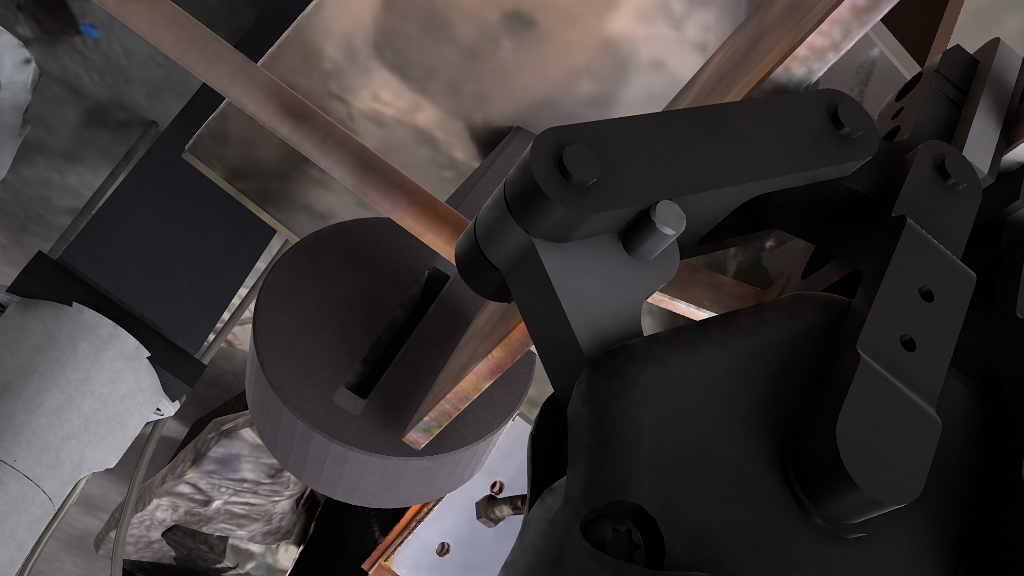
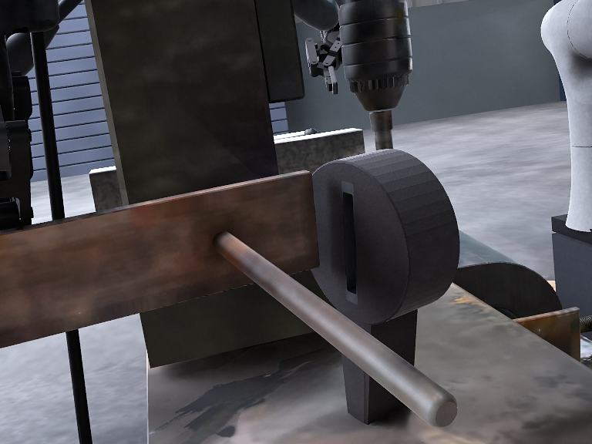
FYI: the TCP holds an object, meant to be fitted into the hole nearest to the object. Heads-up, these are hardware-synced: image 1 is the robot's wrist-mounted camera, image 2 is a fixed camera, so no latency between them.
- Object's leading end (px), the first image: [449, 377]
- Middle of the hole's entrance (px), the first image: [400, 328]
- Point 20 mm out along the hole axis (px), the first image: [413, 289]
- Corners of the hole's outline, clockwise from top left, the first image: [431, 264], [452, 276], [365, 400], [342, 387]
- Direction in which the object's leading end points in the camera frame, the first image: [-0.43, 0.48, 0.76]
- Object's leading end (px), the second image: [314, 219]
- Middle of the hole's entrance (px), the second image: [349, 243]
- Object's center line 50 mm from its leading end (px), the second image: [221, 240]
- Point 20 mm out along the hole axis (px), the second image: [317, 254]
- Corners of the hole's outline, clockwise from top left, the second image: [342, 191], [352, 194], [356, 294], [346, 290]
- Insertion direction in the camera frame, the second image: [0.80, -0.23, 0.55]
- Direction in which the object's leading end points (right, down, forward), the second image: [0.90, -0.20, 0.39]
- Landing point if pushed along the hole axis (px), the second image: [323, 216]
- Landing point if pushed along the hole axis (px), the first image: [445, 387]
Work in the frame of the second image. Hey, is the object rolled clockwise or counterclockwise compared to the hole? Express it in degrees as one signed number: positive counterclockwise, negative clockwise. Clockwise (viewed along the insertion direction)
1
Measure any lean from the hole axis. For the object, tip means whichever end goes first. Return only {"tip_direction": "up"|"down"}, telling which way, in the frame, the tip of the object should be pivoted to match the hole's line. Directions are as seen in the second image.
{"tip_direction": "up"}
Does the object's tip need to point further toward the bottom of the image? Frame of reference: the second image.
No
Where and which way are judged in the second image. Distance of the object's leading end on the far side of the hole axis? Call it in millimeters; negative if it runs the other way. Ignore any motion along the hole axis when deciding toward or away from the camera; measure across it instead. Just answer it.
14.9
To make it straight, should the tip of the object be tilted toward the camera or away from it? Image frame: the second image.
The tip should be tilted 10° away from the camera.
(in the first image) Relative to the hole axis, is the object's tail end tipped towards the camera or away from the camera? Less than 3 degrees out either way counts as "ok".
ok
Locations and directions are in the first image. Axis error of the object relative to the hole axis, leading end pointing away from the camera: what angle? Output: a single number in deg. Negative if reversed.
1
